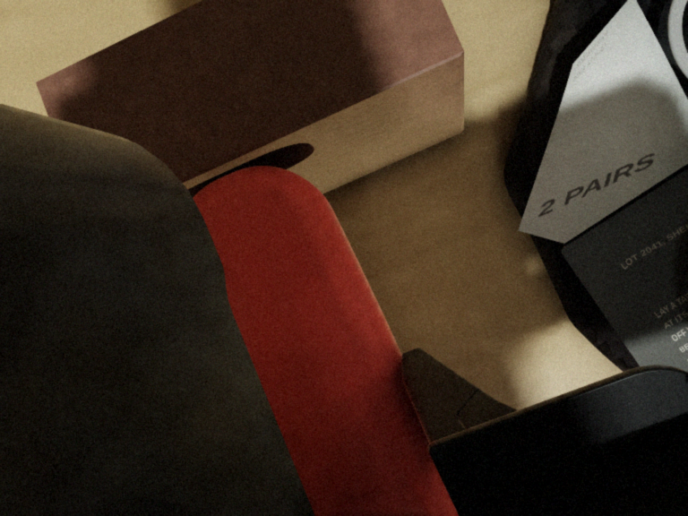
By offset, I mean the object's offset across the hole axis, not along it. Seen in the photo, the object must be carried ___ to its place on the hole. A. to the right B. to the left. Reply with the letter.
A
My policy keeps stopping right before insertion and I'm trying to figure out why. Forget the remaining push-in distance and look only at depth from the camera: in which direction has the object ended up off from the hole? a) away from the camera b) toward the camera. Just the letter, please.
b
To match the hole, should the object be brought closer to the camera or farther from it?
Farther
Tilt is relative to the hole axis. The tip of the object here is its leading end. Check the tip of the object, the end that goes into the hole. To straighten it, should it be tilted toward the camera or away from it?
Toward the camera
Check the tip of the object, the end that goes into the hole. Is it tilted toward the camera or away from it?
Away from it
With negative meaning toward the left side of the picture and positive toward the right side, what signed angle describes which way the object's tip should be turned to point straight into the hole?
-2°
